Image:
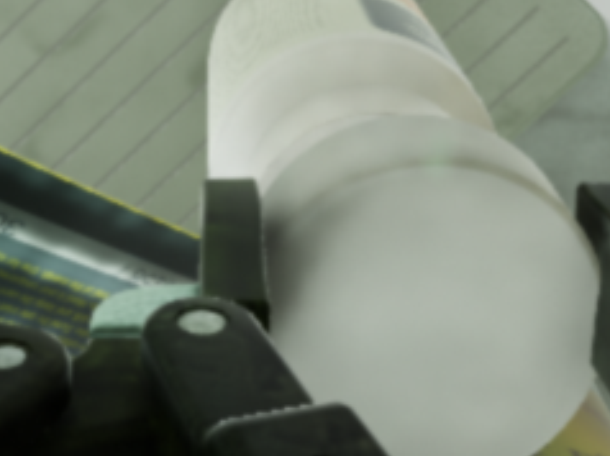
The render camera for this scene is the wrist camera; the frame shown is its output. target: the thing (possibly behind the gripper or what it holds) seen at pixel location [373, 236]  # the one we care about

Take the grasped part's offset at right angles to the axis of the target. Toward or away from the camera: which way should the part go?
Away from the camera
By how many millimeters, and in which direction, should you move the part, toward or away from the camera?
3.6 mm away from the camera
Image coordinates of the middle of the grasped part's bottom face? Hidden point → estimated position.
(406, 272)
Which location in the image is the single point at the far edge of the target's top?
(411, 350)
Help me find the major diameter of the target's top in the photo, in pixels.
261
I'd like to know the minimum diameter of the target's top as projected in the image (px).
240
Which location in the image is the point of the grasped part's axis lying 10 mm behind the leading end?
(419, 309)
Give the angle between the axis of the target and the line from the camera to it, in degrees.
26
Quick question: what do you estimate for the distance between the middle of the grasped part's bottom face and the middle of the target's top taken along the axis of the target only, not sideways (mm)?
20.7
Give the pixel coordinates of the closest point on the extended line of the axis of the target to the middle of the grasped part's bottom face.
(394, 301)
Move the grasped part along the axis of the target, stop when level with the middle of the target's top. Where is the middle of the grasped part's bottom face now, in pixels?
(384, 210)
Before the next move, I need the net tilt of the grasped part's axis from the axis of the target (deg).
1
